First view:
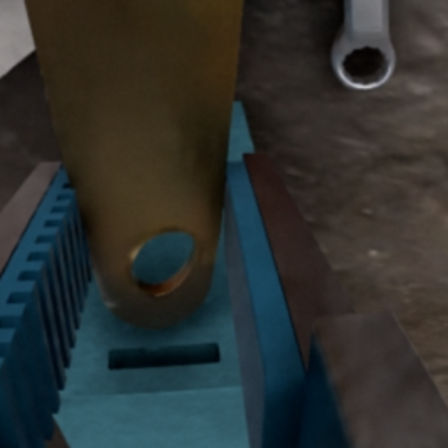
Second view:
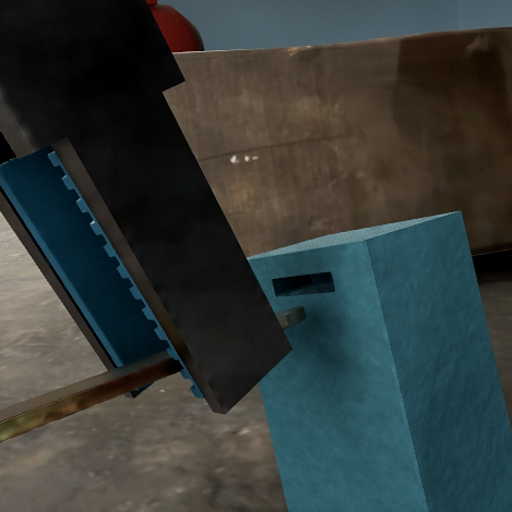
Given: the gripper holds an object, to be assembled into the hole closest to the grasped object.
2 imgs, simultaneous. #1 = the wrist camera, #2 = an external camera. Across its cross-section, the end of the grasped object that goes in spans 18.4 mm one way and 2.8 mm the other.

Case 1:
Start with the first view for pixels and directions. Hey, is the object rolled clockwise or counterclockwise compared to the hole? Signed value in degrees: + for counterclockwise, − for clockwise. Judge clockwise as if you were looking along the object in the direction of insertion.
6

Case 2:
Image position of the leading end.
x=159, y=324

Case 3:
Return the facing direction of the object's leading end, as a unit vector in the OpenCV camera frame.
[0.04, 0.71, 0.70]

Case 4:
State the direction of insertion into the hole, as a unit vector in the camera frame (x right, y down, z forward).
[0.05, 0.71, 0.70]

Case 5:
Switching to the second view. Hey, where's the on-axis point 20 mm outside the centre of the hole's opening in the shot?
x=225, y=311

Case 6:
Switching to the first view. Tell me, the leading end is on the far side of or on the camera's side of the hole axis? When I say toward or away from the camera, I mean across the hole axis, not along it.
Far side

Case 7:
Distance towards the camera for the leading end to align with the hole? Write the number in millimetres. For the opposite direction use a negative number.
5

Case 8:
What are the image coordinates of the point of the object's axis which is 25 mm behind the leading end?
x=149, y=226

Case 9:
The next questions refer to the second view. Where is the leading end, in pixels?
x=299, y=312

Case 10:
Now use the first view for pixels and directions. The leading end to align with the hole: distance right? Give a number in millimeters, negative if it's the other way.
0

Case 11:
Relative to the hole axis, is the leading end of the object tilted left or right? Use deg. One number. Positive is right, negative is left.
-1

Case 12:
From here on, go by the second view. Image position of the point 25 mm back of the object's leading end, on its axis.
x=197, y=350

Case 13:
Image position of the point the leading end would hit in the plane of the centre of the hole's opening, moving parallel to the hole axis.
x=308, y=308

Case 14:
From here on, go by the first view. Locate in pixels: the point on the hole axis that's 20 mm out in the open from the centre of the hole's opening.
x=154, y=286

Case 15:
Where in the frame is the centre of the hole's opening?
x=163, y=356

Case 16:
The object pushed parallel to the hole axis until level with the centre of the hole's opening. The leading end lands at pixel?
x=160, y=332

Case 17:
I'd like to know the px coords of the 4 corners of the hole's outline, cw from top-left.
x=108, y=349, x=218, y=342, x=220, y=362, x=108, y=370

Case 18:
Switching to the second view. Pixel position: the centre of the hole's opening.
x=302, y=285
